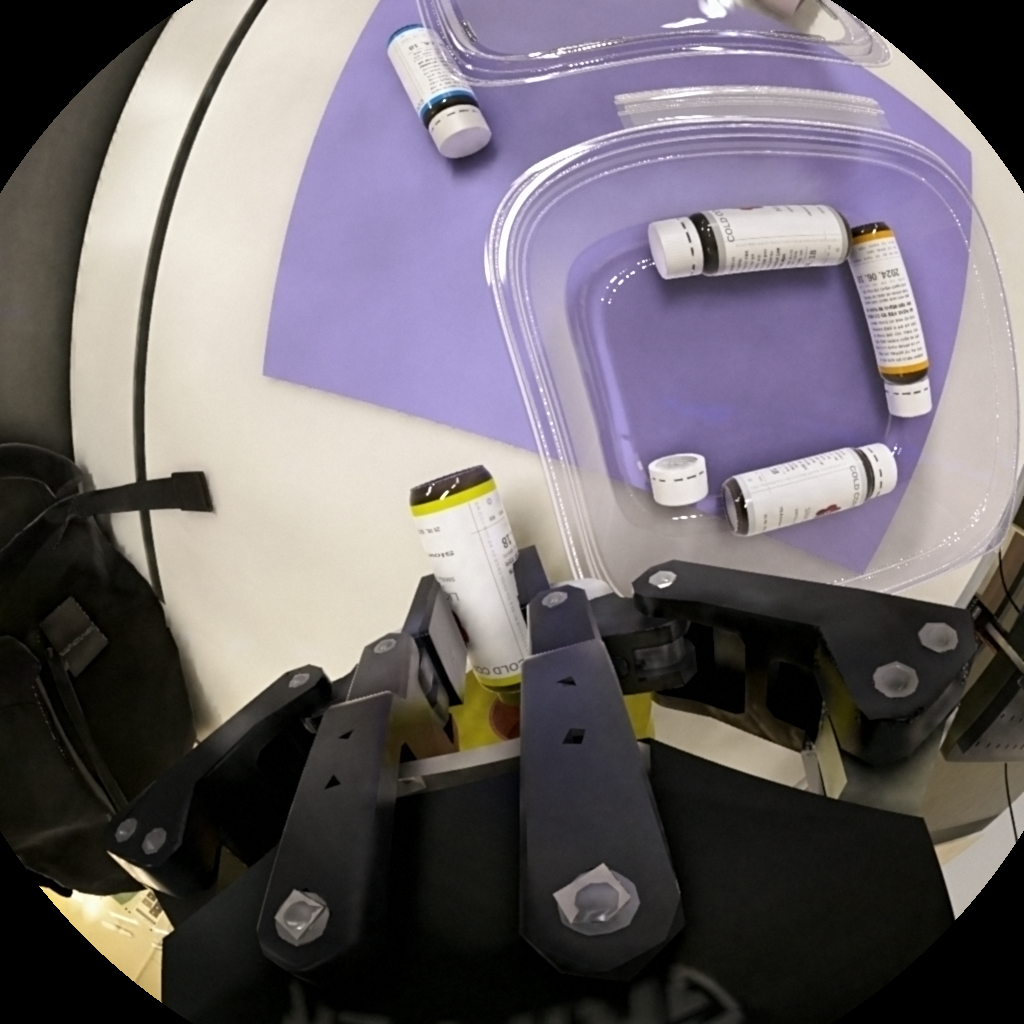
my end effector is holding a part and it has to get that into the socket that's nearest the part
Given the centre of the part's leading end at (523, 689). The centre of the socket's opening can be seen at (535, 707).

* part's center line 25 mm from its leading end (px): (498, 623)
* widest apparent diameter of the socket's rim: 90 px
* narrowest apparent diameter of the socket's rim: 61 px
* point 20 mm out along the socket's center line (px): (520, 664)
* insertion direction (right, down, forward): [0.26, 0.91, 0.31]
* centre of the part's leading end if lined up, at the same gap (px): (528, 687)
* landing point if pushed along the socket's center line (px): (530, 709)
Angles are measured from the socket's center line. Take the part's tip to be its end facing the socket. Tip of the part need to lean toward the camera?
No
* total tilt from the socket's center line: 8°
